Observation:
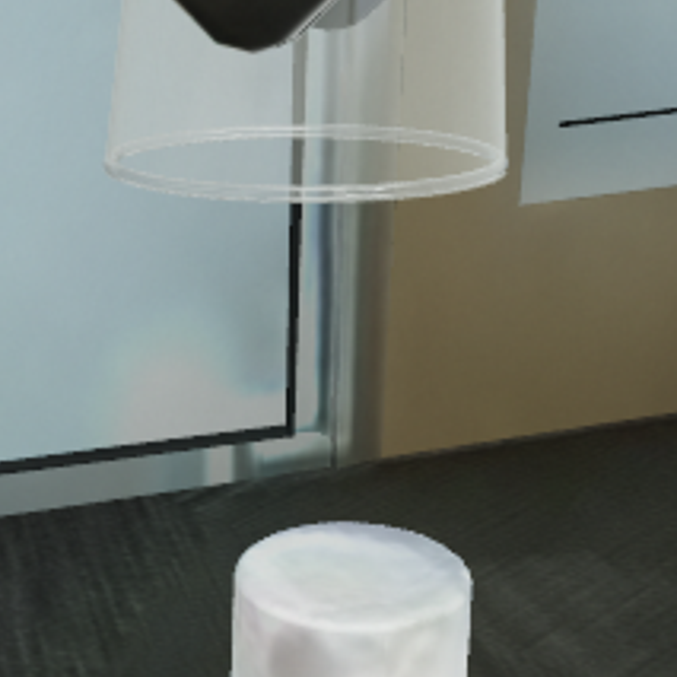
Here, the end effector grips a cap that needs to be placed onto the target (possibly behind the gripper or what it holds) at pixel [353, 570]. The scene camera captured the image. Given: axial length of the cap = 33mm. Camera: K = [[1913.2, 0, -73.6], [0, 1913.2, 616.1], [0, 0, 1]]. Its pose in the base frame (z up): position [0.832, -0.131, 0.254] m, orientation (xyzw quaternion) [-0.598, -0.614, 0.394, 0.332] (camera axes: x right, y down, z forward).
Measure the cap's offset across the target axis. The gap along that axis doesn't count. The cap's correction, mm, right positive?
4.7 mm

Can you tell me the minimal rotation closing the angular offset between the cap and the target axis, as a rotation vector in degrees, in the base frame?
[2, 6, 0]

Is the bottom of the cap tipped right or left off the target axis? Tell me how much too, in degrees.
1° left

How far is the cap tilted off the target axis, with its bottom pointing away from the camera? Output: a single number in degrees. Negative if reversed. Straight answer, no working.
-6

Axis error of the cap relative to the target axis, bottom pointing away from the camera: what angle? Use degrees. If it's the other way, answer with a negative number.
-6

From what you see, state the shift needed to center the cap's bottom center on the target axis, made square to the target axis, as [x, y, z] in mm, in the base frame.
[3.5, 4.3, 0.0]

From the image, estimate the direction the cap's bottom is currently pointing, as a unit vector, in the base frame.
[0.10, -0.03, -0.99]

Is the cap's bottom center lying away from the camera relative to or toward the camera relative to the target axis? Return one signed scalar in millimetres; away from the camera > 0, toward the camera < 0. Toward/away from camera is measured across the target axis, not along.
3.0

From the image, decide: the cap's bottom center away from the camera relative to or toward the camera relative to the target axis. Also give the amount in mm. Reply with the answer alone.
3.0 mm away

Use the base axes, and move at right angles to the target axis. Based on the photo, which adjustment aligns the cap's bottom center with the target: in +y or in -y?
+y

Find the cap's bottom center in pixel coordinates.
[301, 167]

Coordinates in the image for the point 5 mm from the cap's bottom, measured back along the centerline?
[304, 92]

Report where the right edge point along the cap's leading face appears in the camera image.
[507, 168]

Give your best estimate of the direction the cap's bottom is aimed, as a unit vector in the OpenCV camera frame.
[0.03, 0.92, 0.38]

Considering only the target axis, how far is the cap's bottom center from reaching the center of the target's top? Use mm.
29.6 mm

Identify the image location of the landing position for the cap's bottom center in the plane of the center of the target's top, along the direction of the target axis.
[290, 550]
